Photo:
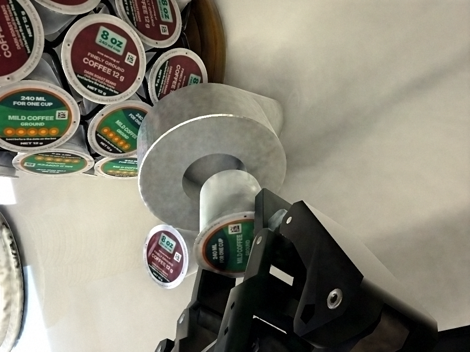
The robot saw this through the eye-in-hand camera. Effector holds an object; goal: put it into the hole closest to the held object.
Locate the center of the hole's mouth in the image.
(215, 180)
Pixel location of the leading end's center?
(229, 191)
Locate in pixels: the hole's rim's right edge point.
(246, 171)
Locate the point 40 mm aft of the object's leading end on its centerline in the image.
(240, 241)
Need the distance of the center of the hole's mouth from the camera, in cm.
23.6 cm
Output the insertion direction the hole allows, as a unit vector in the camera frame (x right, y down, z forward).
[-0.21, -0.62, 0.75]
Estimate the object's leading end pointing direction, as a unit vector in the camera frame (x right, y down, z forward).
[-0.16, -0.62, 0.77]
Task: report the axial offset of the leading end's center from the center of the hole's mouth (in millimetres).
13 mm
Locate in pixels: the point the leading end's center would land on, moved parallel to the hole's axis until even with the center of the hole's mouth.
(225, 177)
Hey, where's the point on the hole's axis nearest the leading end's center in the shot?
(219, 194)
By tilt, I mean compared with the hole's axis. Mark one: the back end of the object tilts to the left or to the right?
left
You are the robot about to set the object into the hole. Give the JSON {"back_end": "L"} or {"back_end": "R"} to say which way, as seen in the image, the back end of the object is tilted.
{"back_end": "L"}
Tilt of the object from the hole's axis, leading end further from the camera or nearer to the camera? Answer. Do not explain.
further
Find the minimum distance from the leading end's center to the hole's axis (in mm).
7 mm
